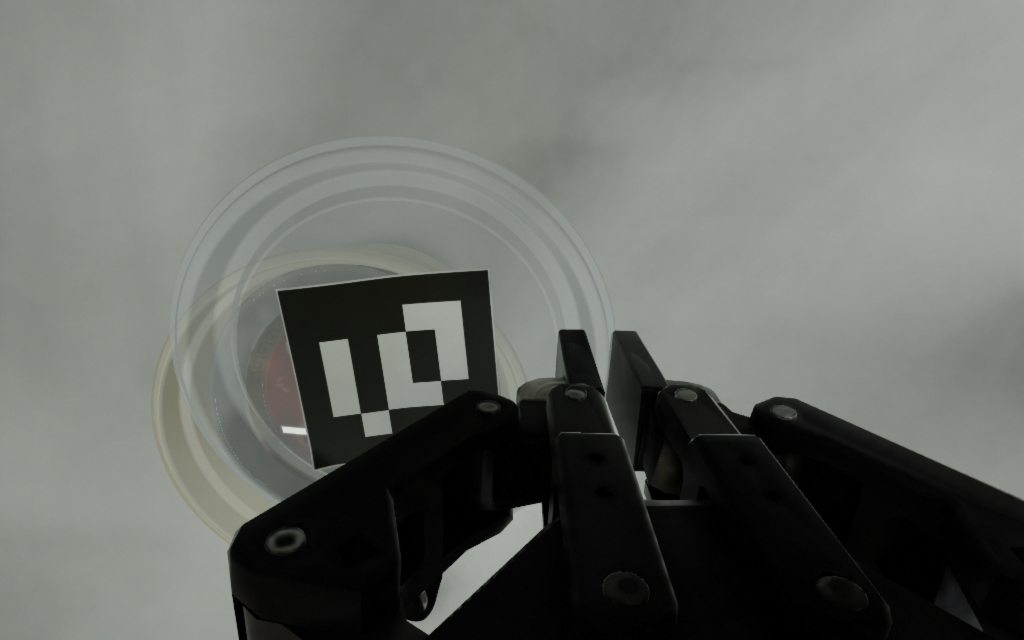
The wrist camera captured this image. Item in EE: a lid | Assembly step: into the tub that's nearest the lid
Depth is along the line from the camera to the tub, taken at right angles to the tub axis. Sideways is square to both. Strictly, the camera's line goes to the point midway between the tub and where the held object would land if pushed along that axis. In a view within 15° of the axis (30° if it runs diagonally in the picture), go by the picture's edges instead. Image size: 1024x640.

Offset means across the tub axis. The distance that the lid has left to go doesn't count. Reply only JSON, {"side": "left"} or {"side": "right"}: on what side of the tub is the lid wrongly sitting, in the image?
{"side": "right"}

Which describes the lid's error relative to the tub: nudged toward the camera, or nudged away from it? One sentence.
It's nudged toward the camera.

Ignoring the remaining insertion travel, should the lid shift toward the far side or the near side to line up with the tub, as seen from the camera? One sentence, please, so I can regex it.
It should shift toward the far side.

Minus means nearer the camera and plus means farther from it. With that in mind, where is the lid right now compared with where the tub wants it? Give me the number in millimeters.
-33 mm
